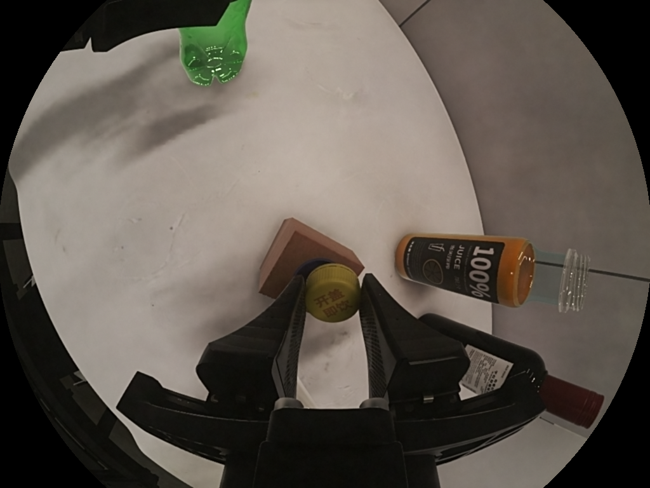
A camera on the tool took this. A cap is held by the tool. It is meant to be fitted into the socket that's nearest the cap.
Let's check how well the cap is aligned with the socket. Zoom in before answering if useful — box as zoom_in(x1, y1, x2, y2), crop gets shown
zoom_in(260, 220, 390, 350)
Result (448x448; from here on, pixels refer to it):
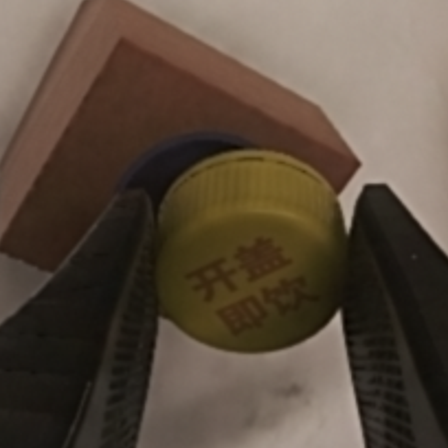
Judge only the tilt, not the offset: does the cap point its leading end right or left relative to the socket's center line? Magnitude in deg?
Right, 12 degrees
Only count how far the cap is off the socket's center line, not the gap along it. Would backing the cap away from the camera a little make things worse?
No
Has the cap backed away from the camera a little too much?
No
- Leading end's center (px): x=250, y=229
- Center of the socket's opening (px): x=200, y=211
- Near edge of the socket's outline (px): x=174, y=145
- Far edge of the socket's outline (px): x=223, y=271
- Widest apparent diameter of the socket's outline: 162 px
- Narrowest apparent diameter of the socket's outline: 134 px
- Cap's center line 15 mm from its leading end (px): x=251, y=286
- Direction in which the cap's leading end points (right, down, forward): [0.02, -0.41, 0.91]
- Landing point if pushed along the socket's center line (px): x=225, y=166
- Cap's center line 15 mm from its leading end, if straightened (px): x=273, y=283
